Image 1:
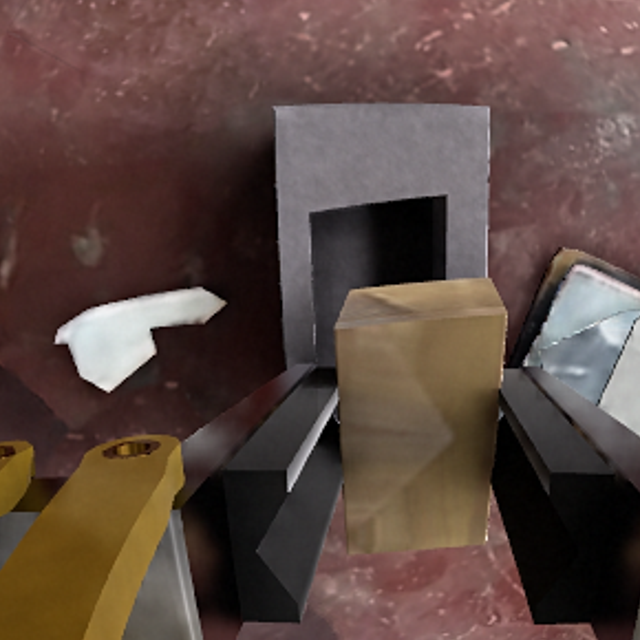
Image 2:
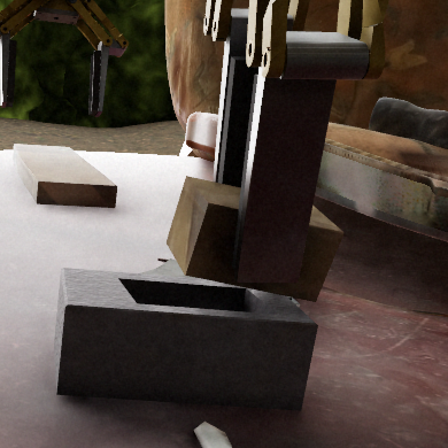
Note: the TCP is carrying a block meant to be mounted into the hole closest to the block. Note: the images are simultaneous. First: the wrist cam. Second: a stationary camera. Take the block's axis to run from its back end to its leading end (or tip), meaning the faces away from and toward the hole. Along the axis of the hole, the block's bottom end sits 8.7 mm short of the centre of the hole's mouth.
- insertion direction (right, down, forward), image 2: [-0.10, 0.95, 0.28]
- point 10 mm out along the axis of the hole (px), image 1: [385, 317]
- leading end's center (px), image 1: [417, 387]

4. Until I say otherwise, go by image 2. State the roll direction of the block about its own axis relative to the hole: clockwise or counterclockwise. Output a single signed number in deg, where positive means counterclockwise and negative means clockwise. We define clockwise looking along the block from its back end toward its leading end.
-1
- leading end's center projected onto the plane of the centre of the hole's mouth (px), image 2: [234, 293]
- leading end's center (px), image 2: [237, 271]

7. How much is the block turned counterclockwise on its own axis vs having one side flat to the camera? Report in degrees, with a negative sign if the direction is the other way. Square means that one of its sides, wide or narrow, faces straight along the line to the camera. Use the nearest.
+19

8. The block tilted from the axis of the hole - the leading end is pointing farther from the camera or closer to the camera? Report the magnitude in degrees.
7° farther

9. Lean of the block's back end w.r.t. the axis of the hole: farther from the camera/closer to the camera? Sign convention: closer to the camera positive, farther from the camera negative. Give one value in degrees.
+7
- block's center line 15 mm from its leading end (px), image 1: [417, 416]

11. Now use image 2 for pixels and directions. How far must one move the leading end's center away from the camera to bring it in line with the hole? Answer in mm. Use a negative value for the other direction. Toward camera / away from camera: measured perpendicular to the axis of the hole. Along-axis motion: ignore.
-11.7

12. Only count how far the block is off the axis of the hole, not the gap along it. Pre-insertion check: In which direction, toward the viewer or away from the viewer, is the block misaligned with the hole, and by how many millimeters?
Away from the viewer, 11.7 mm

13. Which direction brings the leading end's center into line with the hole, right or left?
left

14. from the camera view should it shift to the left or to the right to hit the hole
to the left
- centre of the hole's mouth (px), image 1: [380, 310]
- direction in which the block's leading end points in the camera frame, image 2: [-0.23, 0.88, 0.42]
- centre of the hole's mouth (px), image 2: [194, 295]
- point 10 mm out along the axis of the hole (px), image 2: [198, 269]

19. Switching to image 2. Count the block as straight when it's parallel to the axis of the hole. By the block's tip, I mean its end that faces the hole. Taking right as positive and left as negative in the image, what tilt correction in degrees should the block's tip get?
9°

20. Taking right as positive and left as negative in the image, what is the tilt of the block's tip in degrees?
-9°
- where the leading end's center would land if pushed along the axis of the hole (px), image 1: [412, 377]
